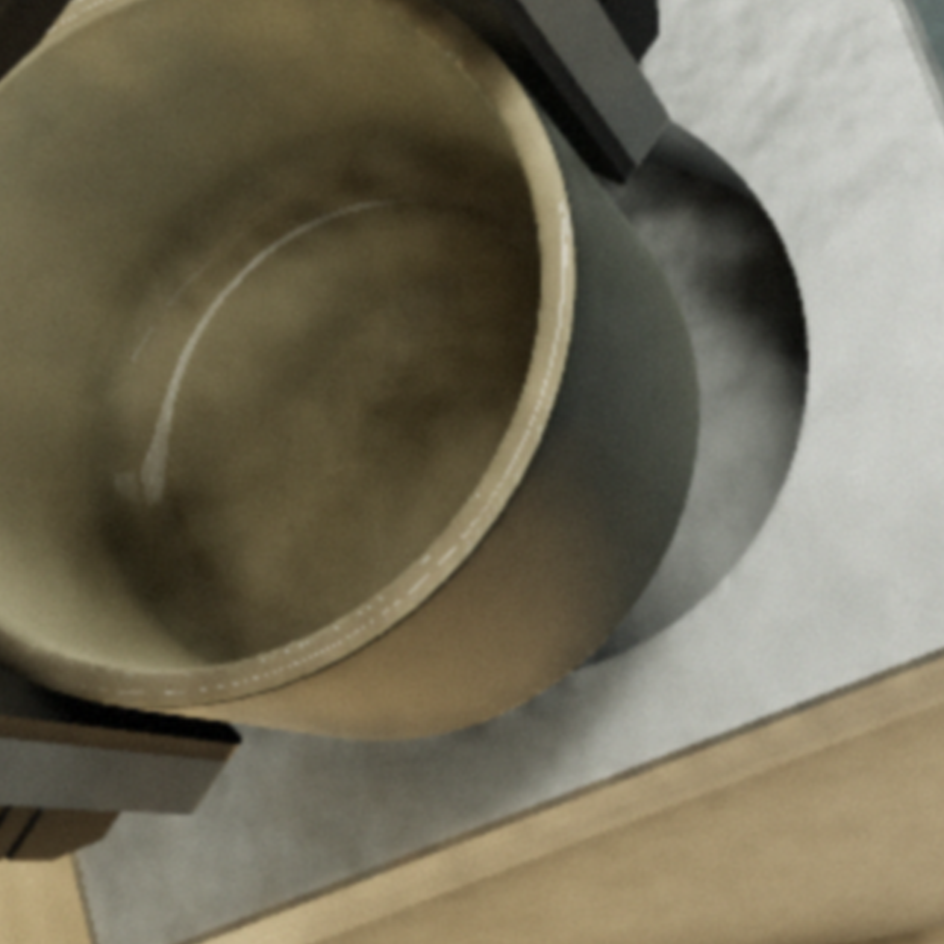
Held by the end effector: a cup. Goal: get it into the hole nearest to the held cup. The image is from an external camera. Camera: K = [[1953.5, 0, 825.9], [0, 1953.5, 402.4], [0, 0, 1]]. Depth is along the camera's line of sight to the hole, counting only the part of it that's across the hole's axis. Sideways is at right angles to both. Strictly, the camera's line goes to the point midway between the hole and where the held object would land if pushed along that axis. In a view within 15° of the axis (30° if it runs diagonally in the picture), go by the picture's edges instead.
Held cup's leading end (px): (406, 432)
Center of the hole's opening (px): (516, 376)
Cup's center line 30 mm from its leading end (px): (250, 341)
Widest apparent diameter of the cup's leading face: 616 px
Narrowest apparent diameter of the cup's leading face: 553 px
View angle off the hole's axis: 25°
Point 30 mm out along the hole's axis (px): (379, 304)
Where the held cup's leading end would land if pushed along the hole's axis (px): (464, 455)
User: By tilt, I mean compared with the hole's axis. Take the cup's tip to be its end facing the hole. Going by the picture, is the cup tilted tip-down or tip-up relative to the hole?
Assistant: tip-down
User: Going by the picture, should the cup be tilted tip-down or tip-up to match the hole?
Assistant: tip-up
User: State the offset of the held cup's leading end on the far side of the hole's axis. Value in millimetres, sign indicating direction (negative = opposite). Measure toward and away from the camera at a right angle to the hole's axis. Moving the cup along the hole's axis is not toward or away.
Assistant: +1.4
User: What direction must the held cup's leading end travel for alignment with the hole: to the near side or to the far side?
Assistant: Near side
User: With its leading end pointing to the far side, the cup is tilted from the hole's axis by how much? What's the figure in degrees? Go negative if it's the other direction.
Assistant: 0
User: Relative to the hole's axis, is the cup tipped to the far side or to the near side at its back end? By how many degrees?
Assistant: 0°
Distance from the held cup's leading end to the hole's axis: 9.1 mm
